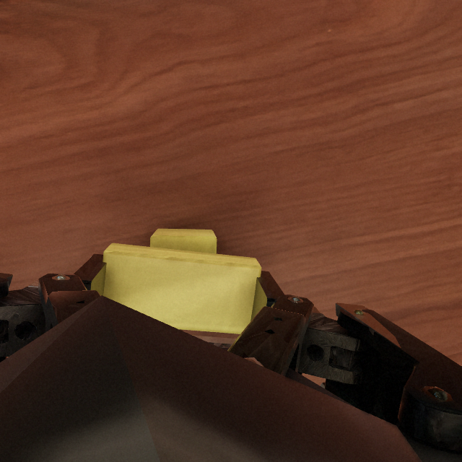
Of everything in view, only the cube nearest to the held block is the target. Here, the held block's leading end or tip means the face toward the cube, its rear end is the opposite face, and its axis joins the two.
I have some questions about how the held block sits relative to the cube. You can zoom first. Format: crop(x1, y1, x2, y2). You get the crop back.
crop(70, 160, 300, 390)
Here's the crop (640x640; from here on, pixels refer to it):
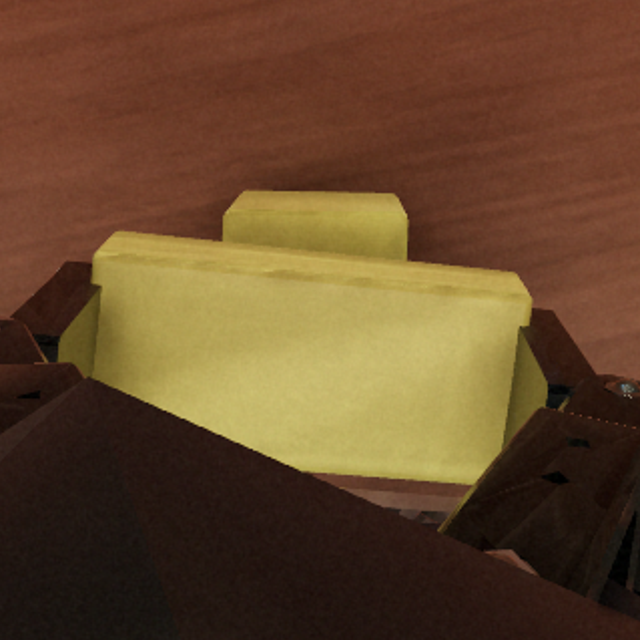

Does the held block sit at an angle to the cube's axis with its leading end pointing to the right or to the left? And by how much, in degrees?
0°

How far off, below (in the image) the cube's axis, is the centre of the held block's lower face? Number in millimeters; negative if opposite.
5

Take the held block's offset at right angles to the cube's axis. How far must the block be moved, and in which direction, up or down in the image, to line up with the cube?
5 mm up

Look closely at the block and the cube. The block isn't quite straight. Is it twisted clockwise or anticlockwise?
clockwise

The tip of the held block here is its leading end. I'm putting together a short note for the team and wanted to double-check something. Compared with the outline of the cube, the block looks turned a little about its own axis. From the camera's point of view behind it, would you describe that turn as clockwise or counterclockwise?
Clockwise

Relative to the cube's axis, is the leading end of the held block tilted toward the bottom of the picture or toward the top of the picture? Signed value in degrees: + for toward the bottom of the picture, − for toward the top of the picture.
-4
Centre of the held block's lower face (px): x=309, y=343
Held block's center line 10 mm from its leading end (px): x=308, y=364
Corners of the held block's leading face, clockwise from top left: x=113, y=228, x=519, y=270, x=493, y=450, x=97, y=416
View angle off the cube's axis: 11°
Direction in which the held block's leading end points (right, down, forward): [-0.10, -0.17, 0.98]

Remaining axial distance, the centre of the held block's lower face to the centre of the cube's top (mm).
Unclear from nearly end-on: probably 1 to 20 mm. A look from the side would help.
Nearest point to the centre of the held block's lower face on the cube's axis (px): x=311, y=310
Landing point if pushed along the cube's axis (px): x=310, y=333
